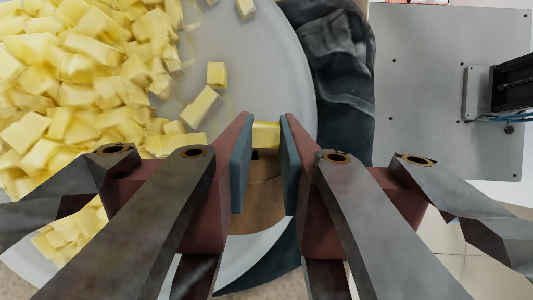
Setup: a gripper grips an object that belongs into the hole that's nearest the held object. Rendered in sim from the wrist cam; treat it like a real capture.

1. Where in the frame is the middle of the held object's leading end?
[263, 144]

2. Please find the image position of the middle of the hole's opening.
[240, 155]

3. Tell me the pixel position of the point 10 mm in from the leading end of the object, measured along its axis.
[265, 127]

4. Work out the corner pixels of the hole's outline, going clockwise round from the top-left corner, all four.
[223, 151], [257, 150], [259, 160], [221, 162]

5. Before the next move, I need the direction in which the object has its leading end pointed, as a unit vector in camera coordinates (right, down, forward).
[-0.08, 0.93, 0.37]

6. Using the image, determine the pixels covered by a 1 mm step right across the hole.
1.7

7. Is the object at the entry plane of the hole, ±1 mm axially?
no

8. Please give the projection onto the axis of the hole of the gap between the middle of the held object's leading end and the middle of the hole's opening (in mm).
8.4 mm

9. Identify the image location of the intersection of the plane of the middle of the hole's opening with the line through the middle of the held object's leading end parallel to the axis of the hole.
[264, 158]

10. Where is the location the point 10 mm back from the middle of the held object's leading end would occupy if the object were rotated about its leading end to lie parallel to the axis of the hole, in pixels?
[263, 127]

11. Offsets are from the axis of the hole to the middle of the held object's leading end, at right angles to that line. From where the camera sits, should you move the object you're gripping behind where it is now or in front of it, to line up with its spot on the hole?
Behind

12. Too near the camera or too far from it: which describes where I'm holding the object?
Too near the camera.

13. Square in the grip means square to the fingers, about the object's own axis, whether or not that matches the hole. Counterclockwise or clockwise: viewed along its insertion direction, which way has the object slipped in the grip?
It has slipped counterclockwise in the grip.

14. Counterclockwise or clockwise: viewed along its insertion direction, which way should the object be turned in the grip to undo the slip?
It should be turned clockwise in the grip.

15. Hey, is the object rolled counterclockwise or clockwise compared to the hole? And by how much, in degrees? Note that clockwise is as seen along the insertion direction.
0 degrees
